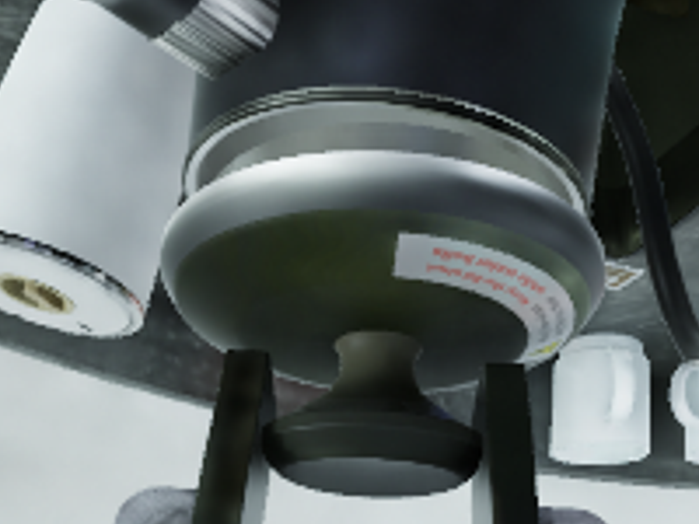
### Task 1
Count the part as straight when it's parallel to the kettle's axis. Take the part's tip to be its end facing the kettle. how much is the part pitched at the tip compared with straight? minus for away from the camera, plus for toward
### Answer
-3°
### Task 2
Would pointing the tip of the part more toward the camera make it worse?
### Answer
No
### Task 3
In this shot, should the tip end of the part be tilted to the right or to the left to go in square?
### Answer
It should be tilted to the right.
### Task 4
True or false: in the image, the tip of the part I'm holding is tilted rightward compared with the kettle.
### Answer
False
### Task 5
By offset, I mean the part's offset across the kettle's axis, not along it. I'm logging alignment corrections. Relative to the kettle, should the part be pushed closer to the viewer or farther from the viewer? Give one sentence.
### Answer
It should be pushed farther from the viewer.
